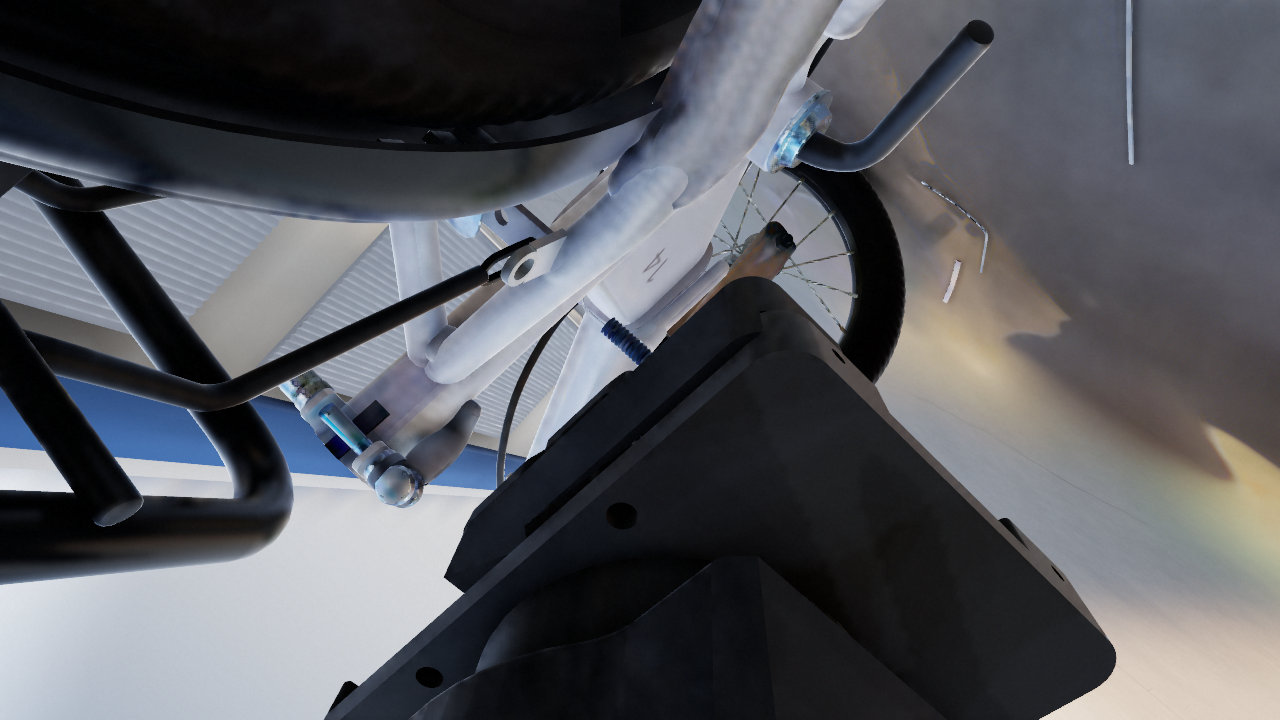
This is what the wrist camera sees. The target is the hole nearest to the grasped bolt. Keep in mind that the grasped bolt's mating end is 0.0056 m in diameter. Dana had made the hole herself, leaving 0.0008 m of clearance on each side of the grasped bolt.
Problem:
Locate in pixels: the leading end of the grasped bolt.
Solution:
(607, 325)
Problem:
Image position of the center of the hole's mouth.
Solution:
(524, 269)
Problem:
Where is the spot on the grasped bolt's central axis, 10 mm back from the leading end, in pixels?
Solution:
(634, 349)
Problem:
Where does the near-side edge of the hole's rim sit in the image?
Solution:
(520, 265)
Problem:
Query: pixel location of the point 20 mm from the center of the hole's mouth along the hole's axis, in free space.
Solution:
(576, 318)
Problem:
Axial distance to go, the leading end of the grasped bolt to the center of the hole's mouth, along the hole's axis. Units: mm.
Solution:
25.8 mm
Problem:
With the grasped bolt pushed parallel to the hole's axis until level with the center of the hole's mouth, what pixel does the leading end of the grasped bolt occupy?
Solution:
(541, 264)
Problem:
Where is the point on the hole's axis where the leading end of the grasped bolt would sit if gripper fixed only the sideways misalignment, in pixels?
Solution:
(591, 332)
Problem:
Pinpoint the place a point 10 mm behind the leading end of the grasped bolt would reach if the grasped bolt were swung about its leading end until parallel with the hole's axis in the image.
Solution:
(634, 349)
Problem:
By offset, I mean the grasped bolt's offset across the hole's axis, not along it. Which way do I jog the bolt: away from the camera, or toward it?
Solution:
toward
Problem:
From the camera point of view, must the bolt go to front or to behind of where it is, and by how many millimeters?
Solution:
To front, 6.7 mm
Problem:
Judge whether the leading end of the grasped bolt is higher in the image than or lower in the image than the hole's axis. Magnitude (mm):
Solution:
higher, 4.3 mm
